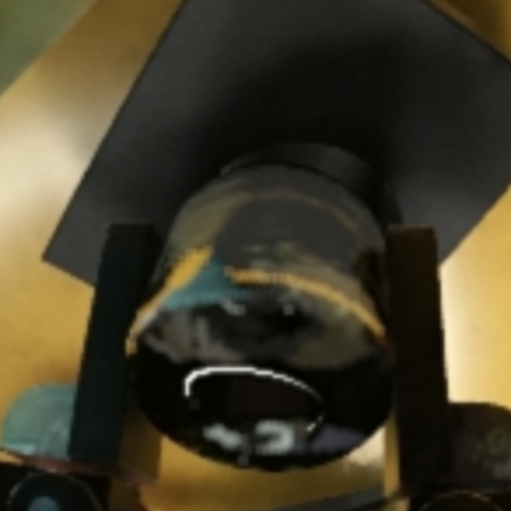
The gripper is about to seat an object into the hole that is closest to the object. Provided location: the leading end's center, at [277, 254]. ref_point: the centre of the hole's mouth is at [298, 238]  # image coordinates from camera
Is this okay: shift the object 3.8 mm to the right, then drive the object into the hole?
No. Swing the object's rear end 4.0° to the right, pivoting on its leading end. Then make that move, and guide it straight in.
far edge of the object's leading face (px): [281, 331]
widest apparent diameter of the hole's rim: 212 px
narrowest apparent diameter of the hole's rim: 175 px
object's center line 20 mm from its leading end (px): [269, 330]
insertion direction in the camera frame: [-0.02, -0.44, 0.90]
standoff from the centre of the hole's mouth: 4.8 mm
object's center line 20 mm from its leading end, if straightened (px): [278, 331]
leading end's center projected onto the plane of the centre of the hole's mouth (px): [277, 238]
